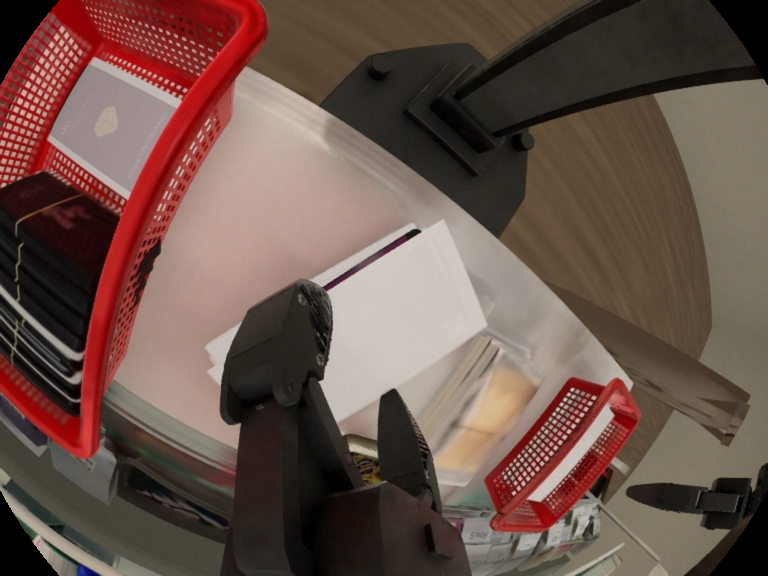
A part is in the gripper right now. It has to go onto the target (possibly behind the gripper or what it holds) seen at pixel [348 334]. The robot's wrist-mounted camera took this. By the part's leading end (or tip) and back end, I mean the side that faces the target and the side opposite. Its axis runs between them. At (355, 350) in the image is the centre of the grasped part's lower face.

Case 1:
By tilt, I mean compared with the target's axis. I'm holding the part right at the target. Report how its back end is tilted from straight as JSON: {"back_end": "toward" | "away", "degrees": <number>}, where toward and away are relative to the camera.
{"back_end": "away", "degrees": 6.9}
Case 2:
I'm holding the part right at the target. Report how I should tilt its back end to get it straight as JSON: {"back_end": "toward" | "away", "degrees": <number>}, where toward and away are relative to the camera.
{"back_end": "toward", "degrees": 6.9}
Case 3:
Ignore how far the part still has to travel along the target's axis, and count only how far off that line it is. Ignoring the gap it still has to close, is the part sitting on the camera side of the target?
No
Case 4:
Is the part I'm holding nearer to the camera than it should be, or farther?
It's farther than it should be.
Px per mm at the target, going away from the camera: 1.3
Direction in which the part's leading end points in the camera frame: [-0.28, -0.33, 0.90]
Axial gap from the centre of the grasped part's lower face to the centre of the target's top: 18.0 mm
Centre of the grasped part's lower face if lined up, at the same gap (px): (352, 344)
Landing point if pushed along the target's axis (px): (351, 340)
